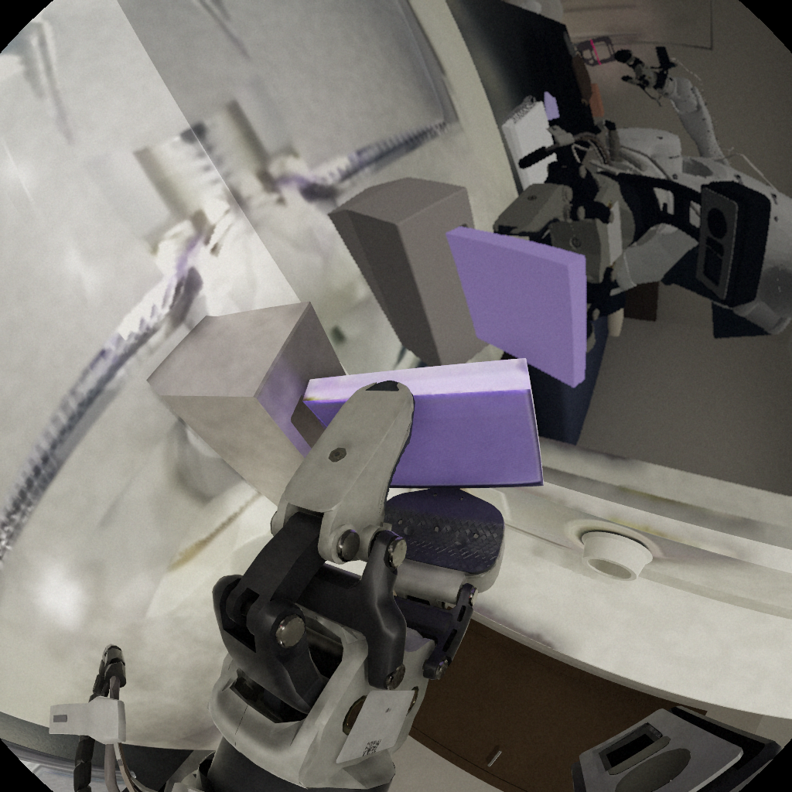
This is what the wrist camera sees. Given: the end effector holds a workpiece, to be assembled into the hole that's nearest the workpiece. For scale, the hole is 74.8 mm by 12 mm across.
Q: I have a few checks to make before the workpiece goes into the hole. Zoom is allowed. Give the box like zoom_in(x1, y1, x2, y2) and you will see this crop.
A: zoom_in(240, 190, 690, 640)
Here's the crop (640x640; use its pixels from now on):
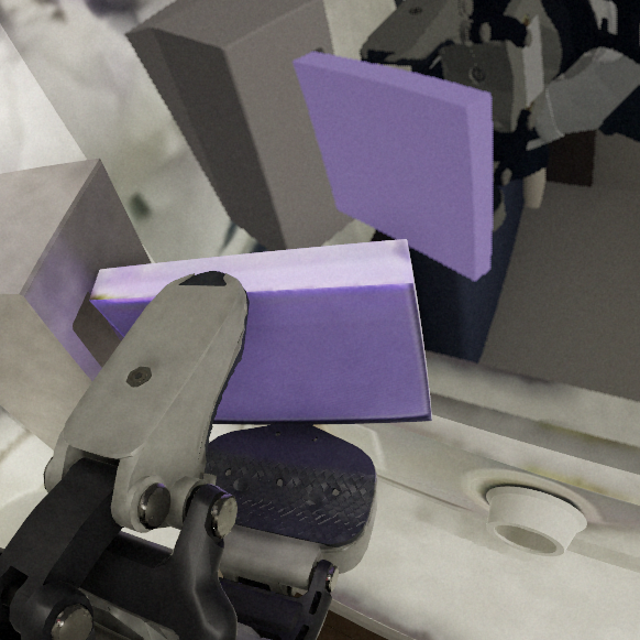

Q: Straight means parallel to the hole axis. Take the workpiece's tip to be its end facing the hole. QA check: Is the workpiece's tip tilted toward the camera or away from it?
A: The tip is tilted 7° away from the camera.

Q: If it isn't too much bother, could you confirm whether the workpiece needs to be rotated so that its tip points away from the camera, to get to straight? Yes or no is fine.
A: No

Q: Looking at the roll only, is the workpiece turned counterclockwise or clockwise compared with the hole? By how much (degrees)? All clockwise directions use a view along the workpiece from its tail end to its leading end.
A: Counterclockwise, 2 degrees

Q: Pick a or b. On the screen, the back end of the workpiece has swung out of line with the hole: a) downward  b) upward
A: b

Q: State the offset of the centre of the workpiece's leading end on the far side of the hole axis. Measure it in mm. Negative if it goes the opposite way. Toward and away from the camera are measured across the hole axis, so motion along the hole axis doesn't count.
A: 1.7

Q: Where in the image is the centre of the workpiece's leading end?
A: (158, 358)

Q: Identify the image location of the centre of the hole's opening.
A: (133, 383)

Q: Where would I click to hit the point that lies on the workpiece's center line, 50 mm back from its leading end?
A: (317, 352)

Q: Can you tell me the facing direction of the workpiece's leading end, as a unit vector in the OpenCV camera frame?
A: [-0.90, 0.08, 0.43]

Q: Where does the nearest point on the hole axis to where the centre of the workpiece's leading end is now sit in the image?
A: (154, 385)

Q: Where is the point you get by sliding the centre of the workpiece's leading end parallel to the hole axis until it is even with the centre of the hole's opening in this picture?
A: (138, 357)
